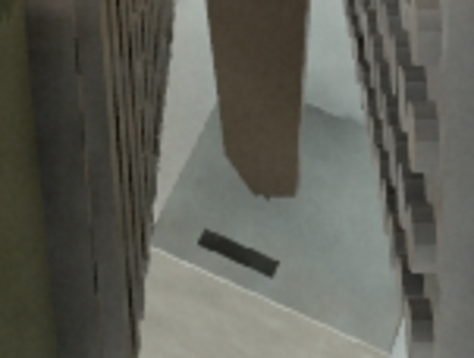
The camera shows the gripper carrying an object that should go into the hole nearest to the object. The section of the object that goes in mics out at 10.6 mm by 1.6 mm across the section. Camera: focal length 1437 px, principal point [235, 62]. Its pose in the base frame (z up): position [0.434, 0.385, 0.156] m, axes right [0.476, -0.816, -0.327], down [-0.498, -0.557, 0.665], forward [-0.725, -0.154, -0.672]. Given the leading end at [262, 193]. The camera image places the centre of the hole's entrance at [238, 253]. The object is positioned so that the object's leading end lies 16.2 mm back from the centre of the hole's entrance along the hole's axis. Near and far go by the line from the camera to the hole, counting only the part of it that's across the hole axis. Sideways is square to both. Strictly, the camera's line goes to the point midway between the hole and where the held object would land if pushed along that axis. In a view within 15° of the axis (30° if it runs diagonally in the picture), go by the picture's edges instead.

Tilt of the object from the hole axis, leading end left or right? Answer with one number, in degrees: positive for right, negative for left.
11

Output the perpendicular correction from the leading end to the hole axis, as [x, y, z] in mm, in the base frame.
[0.1, -0.4, -0.7]

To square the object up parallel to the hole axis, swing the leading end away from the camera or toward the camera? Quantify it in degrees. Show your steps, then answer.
Leading end at [262, 193]
30 mm back along its center line: [258, 85]
If it were straight, that would be at [323, 55]
The difference has a component of 45.4 px toward the camera
At about 6.04 px/mm, that's 45.4 / 6.04 = 7.5 mm
Its back end leans asin(7.5 / 30) = 14° that way, so its leading end points away from the camera
Final answer: Toward, 14 degrees

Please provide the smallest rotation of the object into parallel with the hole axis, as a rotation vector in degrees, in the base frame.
[-4, 14, -11]
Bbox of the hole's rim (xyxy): [196, 227, 280, 278]
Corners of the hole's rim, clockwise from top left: [204, 227], [280, 261], [273, 278], [196, 244]
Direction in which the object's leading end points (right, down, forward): [0.03, 0.51, 0.86]
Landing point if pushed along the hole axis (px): [234, 255]
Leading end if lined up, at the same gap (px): [266, 190]
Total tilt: 18 degrees
